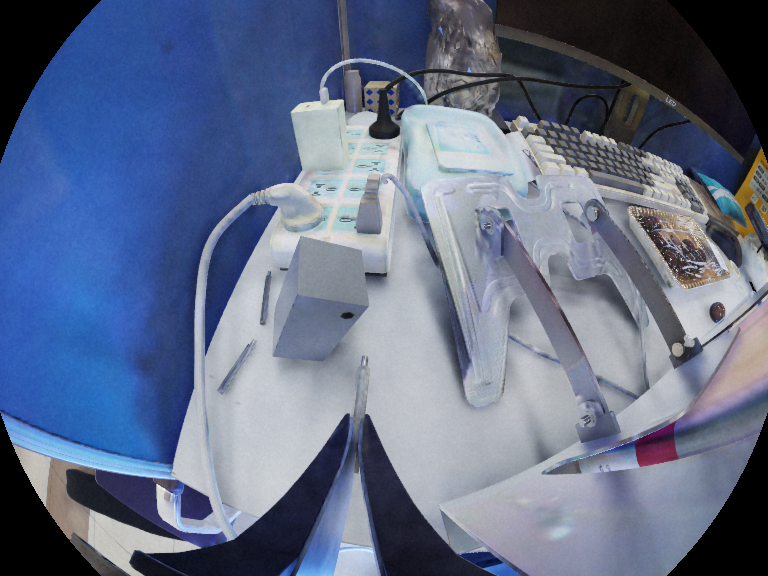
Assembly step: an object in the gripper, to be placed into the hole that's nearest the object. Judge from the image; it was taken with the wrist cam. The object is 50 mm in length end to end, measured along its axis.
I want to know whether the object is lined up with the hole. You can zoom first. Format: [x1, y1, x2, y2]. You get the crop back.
[260, 250, 440, 430]
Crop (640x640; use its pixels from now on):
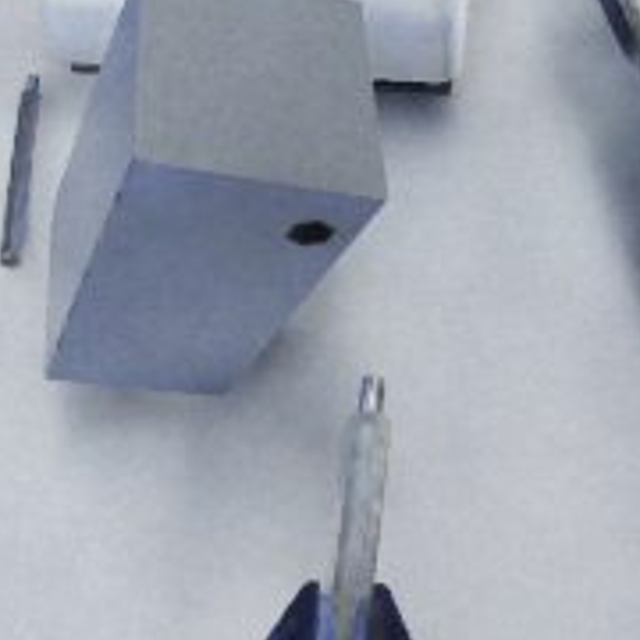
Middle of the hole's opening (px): (310, 233)
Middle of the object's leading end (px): (374, 380)
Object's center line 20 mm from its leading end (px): (354, 534)
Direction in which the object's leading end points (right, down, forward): [0.08, -0.73, 0.68]
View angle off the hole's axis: 60 degrees
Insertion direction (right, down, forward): [-0.15, -0.81, 0.57]
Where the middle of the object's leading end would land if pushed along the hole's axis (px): (352, 212)
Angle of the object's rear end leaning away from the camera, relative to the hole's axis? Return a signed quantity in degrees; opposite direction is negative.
-7
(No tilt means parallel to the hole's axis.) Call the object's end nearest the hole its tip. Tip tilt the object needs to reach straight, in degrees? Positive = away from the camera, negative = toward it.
-7°
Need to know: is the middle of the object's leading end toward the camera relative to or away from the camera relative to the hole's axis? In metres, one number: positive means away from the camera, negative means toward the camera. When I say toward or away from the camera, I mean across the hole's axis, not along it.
-0.0045
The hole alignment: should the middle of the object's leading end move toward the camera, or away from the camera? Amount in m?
0.0045 m away
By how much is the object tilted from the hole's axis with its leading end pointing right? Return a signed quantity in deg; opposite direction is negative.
13
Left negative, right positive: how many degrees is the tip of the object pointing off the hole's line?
13°
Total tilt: 15 degrees
